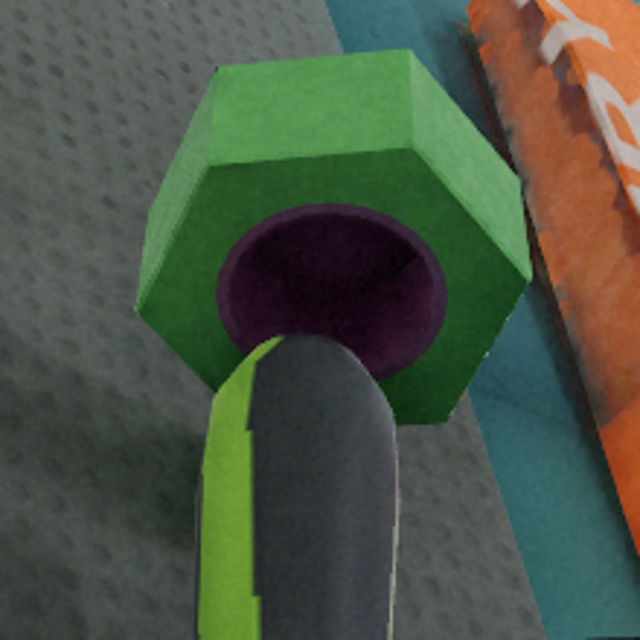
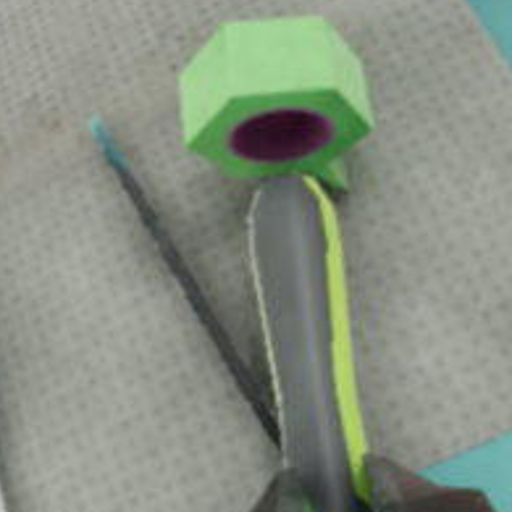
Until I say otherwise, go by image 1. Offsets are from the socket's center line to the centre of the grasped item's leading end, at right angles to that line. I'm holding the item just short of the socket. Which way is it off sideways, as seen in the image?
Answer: Left.

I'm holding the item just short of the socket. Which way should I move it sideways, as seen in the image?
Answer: Right.

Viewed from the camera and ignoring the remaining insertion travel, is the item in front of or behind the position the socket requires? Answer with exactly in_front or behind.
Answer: behind

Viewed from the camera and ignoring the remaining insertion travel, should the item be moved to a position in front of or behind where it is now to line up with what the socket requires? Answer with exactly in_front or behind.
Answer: in_front

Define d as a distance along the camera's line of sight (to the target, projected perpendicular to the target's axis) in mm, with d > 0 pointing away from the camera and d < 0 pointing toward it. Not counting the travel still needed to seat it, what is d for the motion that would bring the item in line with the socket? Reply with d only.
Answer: -2
